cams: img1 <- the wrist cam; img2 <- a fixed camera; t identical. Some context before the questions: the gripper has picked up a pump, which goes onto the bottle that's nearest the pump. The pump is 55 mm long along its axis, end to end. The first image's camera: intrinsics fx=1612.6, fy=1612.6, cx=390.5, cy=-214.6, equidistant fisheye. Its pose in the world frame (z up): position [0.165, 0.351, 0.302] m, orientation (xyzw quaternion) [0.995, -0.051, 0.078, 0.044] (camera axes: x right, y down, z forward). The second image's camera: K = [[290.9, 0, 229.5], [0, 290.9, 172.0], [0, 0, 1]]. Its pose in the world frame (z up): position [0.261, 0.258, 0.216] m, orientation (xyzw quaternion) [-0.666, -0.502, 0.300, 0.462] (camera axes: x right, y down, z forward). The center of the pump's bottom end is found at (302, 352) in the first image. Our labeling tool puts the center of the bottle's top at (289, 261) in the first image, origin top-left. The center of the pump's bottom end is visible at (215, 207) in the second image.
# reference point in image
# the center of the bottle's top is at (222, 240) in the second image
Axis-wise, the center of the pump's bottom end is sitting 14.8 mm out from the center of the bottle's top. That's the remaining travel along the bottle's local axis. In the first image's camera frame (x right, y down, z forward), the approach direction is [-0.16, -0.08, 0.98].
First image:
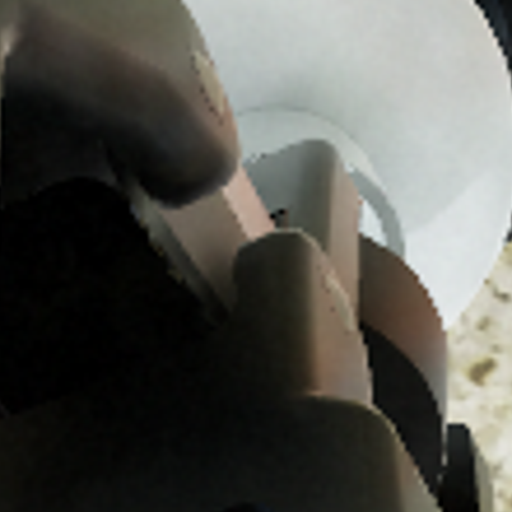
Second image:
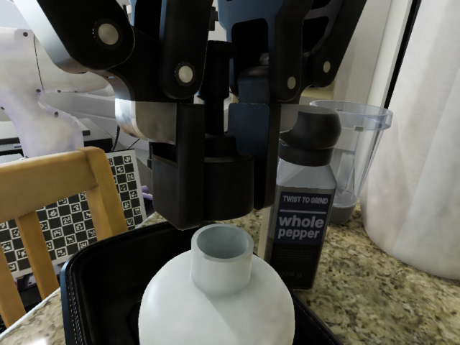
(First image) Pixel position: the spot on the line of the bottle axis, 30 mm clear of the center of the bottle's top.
(325, 387)
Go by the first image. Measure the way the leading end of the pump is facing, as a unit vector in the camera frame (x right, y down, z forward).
[0.04, -0.10, 0.99]
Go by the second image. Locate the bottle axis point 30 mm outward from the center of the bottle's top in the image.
(227, 169)
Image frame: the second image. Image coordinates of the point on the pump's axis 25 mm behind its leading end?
(214, 138)
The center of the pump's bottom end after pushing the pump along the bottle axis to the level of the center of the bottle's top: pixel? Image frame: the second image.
(213, 241)
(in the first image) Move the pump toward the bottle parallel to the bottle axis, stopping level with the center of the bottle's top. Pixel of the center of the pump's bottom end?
(286, 293)
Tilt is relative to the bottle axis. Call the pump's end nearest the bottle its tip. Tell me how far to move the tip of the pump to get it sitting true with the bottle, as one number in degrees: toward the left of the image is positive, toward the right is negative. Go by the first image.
12°
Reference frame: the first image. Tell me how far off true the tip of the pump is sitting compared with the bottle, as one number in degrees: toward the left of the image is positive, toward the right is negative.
-12°
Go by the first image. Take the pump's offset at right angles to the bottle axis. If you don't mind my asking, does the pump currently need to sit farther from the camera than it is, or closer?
closer
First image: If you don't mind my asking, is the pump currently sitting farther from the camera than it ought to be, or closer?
farther
